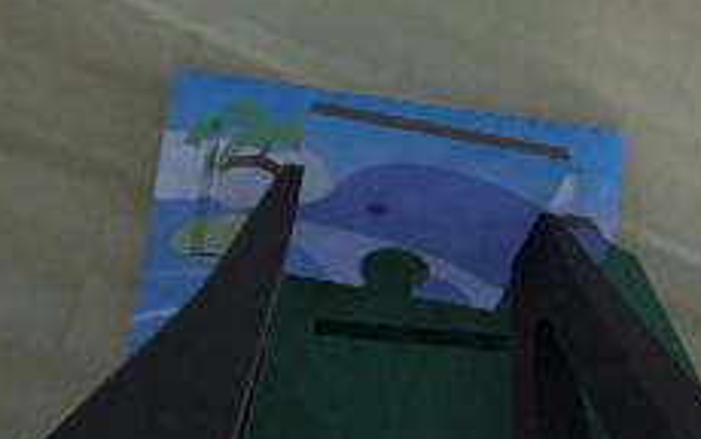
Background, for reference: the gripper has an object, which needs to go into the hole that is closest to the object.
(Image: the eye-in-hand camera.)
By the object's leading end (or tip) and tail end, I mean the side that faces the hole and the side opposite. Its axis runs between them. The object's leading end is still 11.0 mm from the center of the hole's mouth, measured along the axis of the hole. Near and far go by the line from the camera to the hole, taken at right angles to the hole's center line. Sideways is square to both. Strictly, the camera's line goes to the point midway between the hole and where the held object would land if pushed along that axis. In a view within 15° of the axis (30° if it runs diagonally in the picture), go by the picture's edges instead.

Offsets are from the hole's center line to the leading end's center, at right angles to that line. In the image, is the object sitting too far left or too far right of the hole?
Left

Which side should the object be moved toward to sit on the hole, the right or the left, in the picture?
right

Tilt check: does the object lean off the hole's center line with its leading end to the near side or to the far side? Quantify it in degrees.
far side, 4 deg

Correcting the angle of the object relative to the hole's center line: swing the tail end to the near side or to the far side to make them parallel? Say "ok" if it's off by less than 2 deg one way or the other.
far side

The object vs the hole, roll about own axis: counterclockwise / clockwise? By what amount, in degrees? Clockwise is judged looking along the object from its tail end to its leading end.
clockwise, 6 deg

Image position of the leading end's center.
(386, 284)

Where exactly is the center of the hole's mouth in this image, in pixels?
(483, 341)

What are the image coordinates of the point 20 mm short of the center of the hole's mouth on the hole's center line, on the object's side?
(517, 275)

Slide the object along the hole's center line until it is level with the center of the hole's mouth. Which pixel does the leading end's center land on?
(373, 321)

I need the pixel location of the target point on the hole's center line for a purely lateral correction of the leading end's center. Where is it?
(501, 306)
